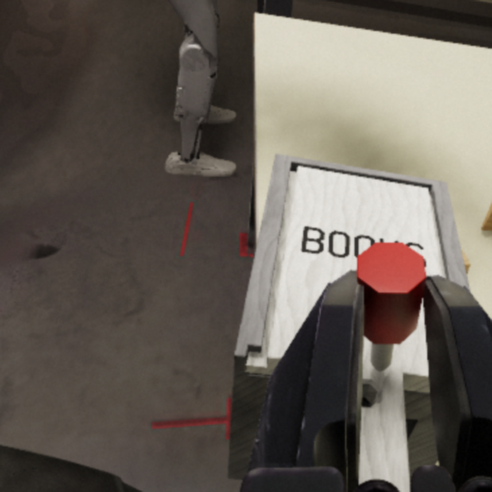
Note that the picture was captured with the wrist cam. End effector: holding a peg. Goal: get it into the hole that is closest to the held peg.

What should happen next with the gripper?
Swing the peg's upper end 8° right and 7° farther from the camera, pivoting on its lower end. Move the peg 1.1 mm left and 7.5 mm closer to the camera. Then slide it straight in.

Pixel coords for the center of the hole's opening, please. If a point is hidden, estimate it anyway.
(365, 393)

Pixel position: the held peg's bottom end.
(380, 367)

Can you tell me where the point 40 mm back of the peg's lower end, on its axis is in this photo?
(390, 274)

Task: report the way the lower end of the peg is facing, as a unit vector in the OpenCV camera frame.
[-0.03, 0.68, 0.73]

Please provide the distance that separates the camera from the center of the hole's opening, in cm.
14.7 cm

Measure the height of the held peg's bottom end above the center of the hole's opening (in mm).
3.2 mm

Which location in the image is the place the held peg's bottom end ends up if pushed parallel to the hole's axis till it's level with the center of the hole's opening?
(377, 373)

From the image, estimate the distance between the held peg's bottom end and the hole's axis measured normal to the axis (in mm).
7.6 mm
